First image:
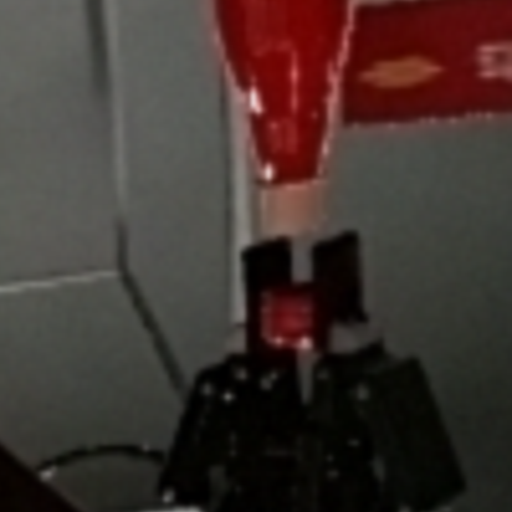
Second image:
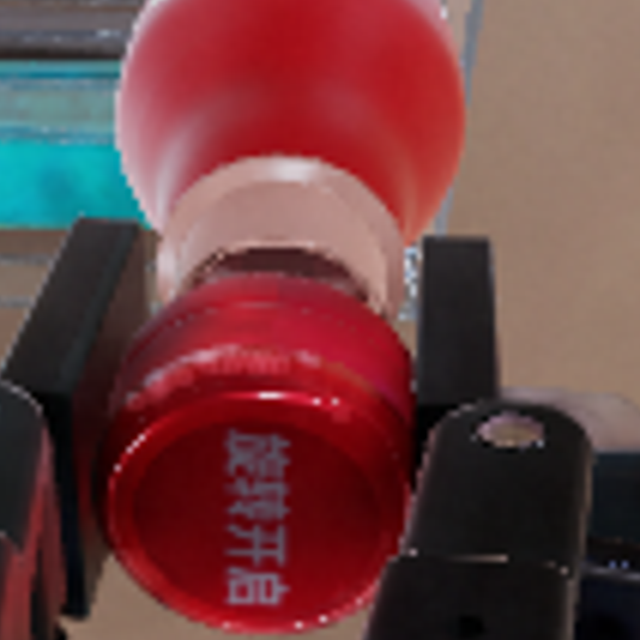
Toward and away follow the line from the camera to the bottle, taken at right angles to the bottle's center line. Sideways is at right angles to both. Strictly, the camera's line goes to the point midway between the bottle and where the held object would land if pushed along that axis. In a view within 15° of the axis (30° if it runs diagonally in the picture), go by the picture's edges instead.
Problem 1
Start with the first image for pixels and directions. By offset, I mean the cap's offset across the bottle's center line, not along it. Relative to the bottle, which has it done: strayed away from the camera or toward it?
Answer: away

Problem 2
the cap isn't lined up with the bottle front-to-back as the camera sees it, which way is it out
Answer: back, away from the camera

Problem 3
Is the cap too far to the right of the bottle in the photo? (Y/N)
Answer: Y

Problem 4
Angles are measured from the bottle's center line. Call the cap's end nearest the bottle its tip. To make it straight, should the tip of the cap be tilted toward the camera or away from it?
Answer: The tip should be tilted 3.1° toward the camera.

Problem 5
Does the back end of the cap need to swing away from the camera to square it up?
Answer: Yes

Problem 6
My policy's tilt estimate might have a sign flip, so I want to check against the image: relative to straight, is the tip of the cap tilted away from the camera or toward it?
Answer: The tip is tilted away from the camera.
